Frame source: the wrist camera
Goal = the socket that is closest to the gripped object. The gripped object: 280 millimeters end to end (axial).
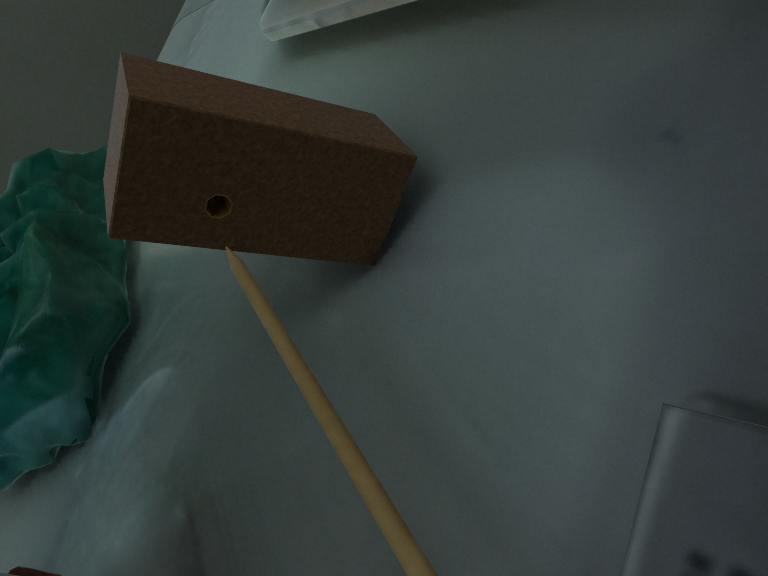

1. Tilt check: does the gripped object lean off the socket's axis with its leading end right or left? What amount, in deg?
left, 5.8°

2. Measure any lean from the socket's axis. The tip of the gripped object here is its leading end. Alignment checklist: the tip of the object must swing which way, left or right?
right

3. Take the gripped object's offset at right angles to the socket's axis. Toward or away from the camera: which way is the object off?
Toward the camera

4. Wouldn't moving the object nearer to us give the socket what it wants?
No

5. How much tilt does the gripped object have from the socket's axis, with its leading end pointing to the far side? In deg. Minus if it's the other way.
2.0

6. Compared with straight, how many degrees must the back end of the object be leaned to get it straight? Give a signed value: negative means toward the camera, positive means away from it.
+2.0°
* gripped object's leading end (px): x=226, y=247
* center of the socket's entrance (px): x=218, y=206
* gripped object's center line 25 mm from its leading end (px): x=250, y=288
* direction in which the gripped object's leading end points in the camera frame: [-0.46, -0.50, 0.73]
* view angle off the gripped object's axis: 31.2°
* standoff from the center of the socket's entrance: 31 mm
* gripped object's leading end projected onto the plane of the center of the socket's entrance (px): x=210, y=201
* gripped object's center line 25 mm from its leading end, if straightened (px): x=243, y=293
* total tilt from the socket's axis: 6.1°
